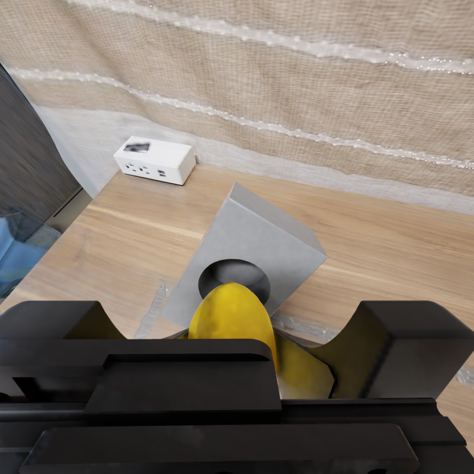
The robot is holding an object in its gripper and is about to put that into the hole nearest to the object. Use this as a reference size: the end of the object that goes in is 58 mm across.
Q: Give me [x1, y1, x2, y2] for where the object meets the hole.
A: [180, 200, 340, 360]
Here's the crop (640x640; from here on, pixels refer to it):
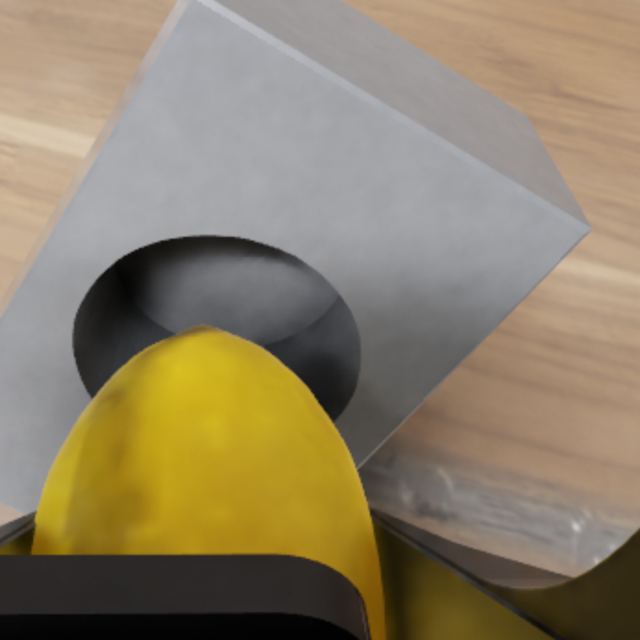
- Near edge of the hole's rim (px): [234, 235]
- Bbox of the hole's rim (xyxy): [72, 235, 360, 462]
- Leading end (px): [202, 326]
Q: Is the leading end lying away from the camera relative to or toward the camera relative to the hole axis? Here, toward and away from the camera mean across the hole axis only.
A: Toward
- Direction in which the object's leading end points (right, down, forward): [-0.02, -0.76, 0.64]
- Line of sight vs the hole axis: 41 deg
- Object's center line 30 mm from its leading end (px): [202, 476]
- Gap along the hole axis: 2.7 mm
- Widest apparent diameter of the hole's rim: 289 px
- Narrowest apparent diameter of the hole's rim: 225 px
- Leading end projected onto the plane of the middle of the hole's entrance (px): [203, 318]
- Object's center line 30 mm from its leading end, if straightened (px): [184, 437]
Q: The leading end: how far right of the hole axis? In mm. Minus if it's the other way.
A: -3.7
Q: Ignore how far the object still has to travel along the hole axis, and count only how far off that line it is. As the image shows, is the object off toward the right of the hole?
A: No
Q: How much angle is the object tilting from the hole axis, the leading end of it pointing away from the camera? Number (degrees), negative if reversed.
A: -23
